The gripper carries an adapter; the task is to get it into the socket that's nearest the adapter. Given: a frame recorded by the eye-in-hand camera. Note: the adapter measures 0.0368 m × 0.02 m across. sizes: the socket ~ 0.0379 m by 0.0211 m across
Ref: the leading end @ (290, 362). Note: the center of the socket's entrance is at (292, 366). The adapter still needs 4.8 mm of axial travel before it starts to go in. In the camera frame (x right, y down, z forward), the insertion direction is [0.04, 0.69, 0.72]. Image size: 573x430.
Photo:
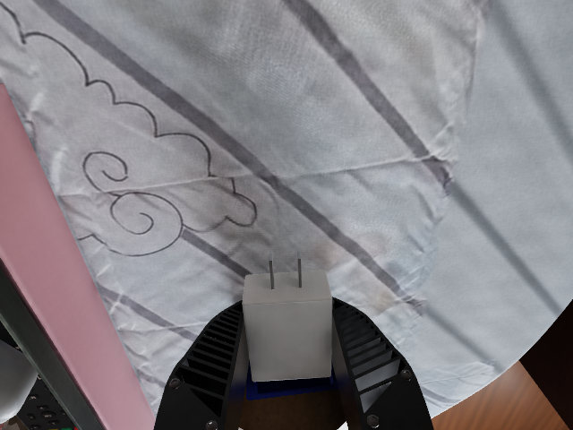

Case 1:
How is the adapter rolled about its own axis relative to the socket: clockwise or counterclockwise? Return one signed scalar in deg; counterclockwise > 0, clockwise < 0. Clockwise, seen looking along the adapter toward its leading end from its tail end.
-3
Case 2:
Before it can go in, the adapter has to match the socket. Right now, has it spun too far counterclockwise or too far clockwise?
clockwise
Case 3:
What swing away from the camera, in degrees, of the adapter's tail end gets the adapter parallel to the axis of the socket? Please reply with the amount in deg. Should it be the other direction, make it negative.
-20
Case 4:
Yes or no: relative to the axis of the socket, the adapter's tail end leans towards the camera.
No
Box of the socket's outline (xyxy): [253, 341, 334, 394]
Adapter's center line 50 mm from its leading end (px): (286, 279)
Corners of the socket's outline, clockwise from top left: (253, 350), (325, 341), (334, 384), (255, 394)
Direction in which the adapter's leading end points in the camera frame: [0.05, 0.90, 0.44]
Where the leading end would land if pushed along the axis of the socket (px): (291, 366)
